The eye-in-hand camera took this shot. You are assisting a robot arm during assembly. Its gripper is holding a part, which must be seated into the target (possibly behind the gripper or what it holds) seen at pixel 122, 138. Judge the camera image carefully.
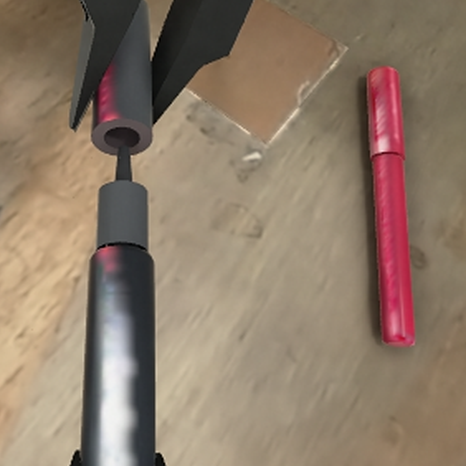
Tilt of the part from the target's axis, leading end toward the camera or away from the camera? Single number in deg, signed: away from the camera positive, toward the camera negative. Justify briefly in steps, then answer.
If it were straight, the part would be seen about 53° from end-on
It's seen about 58° from end-on
Its tail end leans 58 - 53 = 5° away from the camera, so its leading end points toward the camera
So: -5
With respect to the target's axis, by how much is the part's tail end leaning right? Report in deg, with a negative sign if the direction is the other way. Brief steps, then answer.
Leading end at x=124, y=147
50 mm back along its center line: x=119, y=357
If it were straight, that would be at x=122, y=351
The difference has a component of 2.5 px left
At about 5.0 px/mm, that's 2.5 / 5.0 = 0.5 mm
Its tail end leans asin(0.5 / 50) = 1° that way, so its leading end points right
So: -1
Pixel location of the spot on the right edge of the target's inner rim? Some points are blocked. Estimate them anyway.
x=140, y=138
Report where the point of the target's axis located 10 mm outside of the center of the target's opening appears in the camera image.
x=121, y=171
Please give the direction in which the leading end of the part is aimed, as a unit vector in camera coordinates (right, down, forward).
[0.02, -0.81, 0.58]
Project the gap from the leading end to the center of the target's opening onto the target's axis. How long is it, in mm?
3.1 mm
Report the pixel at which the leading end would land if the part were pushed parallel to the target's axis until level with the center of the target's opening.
x=124, y=137
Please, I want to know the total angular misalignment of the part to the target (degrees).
5 degrees
